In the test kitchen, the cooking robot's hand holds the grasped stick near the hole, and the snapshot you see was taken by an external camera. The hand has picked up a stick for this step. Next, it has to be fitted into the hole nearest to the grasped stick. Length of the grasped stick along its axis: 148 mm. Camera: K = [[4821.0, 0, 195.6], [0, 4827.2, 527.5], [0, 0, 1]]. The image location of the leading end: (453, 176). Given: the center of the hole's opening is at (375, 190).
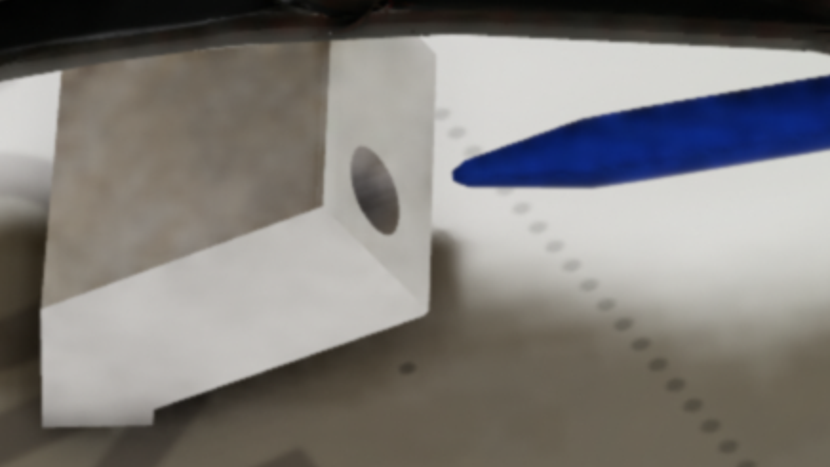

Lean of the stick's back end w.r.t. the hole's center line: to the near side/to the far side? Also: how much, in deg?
Far side, 8°

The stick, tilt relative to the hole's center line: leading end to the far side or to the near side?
Near side

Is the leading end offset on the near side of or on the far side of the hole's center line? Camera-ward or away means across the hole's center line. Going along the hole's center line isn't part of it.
Near side
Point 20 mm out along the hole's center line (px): (571, 119)
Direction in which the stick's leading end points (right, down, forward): [-0.93, 0.14, 0.34]
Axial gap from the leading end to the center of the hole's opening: 8.3 mm
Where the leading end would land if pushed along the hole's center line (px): (373, 205)
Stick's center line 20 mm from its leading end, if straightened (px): (654, 103)
